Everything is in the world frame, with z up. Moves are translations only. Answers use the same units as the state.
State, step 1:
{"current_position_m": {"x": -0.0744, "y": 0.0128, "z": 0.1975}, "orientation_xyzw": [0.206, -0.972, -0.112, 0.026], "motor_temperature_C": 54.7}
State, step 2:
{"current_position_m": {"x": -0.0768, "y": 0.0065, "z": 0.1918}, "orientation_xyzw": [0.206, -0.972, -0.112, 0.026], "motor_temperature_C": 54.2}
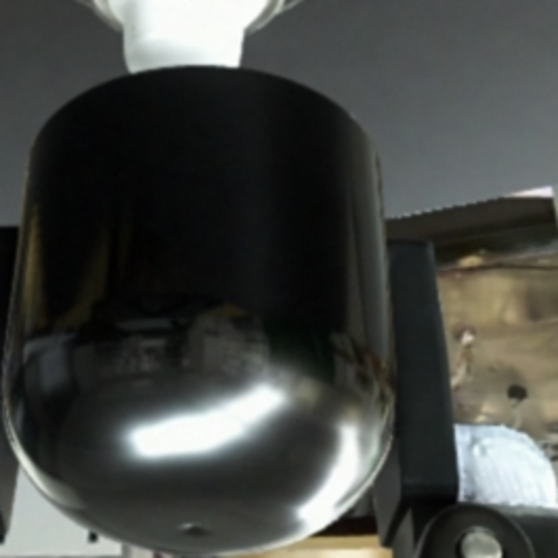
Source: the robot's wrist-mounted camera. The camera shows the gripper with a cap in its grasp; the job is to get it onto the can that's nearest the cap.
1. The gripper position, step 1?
{"x": -0.0744, "y": 0.0128, "z": 0.1975}
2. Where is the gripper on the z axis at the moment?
0.1918
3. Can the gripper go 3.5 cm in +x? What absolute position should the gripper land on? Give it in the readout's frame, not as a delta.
{"x": -0.0418, "y": 0.0065, "z": 0.1918}
